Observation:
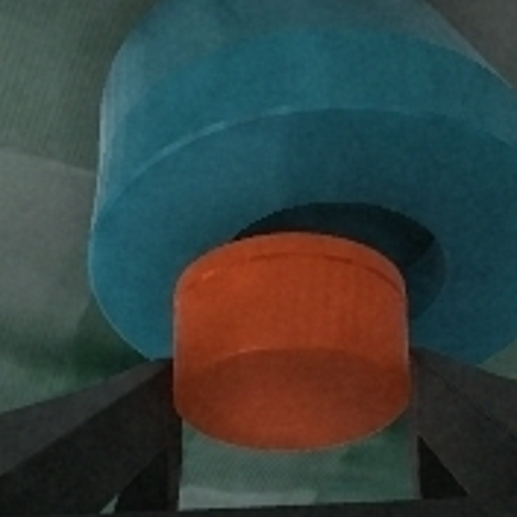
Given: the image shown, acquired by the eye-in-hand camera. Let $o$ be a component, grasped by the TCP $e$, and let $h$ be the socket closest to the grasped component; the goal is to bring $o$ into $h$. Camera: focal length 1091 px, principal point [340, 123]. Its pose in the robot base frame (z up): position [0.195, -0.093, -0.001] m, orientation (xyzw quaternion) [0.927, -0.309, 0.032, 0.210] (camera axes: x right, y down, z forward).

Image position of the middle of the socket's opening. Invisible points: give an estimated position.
[331, 278]
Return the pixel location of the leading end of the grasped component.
[290, 298]
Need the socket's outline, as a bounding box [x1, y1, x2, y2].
[215, 201, 446, 343]
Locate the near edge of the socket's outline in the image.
[330, 201]
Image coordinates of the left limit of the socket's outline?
[215, 283]
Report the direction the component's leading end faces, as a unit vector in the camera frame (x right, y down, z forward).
[-0.05, -0.76, 0.64]
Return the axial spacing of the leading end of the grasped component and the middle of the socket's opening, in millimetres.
4 mm
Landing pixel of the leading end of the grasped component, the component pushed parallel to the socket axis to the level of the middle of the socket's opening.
[290, 277]
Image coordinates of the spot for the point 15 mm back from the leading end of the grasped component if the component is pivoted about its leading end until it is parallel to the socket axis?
[292, 389]
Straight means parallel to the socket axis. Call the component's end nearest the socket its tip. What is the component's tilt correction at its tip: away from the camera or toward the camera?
The tip needs 5.2° away from the camera.
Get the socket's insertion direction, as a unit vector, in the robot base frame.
[0.32, 0.25, -0.91]
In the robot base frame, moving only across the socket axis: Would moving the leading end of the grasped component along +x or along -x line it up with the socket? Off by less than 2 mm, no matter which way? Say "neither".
+x
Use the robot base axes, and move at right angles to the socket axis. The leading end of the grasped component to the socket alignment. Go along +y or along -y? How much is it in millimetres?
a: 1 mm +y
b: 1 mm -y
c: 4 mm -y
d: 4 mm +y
c
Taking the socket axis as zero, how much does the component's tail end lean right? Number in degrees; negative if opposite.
-0.3
